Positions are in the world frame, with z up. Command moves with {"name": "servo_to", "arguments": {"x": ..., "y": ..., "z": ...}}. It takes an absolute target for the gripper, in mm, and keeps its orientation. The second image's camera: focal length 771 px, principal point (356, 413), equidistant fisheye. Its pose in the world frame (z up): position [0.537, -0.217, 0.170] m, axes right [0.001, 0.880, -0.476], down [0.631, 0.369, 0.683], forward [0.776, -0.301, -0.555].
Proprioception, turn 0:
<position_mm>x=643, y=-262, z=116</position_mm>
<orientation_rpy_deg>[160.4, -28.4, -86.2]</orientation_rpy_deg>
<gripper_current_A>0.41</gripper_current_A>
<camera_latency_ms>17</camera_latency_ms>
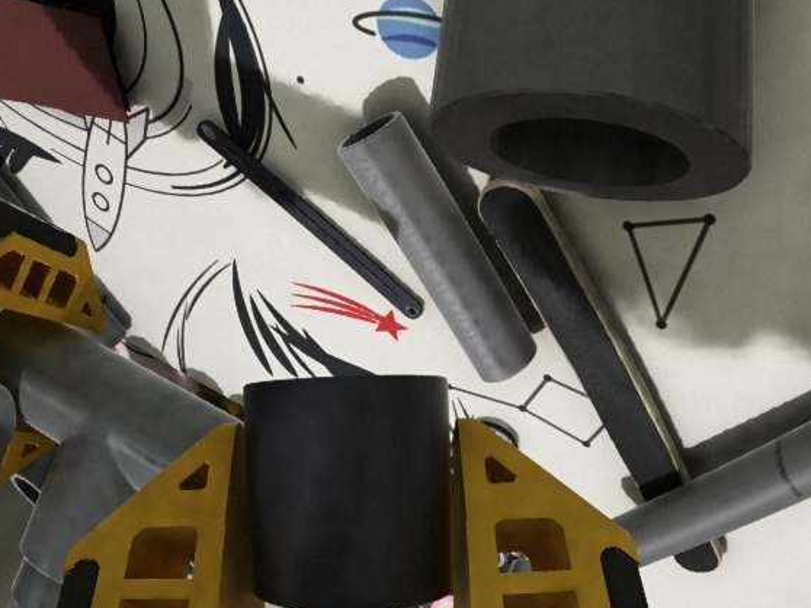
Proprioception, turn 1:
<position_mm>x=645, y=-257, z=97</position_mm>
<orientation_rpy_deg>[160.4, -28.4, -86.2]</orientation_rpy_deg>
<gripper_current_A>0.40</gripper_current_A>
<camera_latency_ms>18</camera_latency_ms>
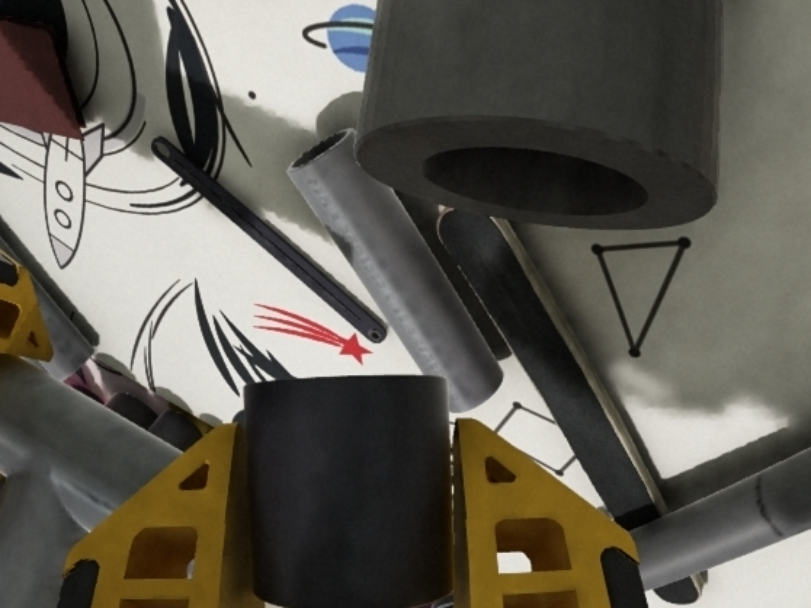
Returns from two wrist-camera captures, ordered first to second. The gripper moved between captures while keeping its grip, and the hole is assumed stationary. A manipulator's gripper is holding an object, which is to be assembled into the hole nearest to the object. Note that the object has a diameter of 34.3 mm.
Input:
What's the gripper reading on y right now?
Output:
-257
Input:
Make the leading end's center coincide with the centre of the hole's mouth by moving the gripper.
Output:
{"name": "servo_to", "arguments": {"x": 619, "y": -239, "z": 64}}
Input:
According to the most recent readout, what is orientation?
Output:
[160.4, -28.4, -86.2]
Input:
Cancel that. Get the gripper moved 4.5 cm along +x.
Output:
{"name": "servo_to", "arguments": {"x": 690, "y": -257, "z": 97}}
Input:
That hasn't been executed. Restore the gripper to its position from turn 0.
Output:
{"name": "servo_to", "arguments": {"x": 643, "y": -262, "z": 116}}
